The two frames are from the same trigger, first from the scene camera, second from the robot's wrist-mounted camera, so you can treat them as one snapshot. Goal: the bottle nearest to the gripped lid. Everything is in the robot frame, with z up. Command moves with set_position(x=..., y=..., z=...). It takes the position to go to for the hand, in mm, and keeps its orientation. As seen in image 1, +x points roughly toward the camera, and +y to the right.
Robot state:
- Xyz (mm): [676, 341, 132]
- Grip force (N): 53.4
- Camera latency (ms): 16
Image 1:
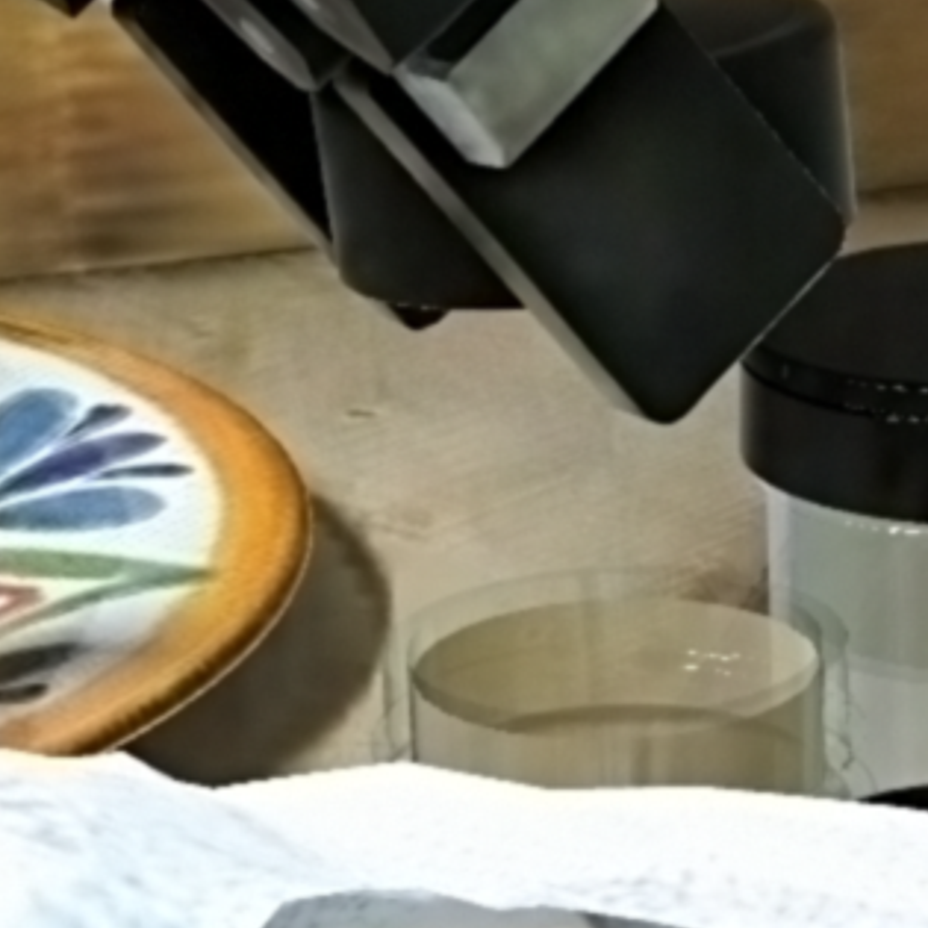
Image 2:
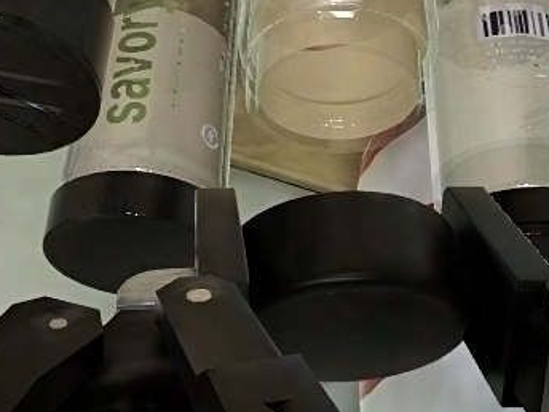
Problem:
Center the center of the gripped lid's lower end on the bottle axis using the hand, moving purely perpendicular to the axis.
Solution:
set_position(x=676, y=341, z=132)
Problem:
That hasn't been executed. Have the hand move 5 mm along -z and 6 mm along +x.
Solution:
set_position(x=682, y=341, z=127)
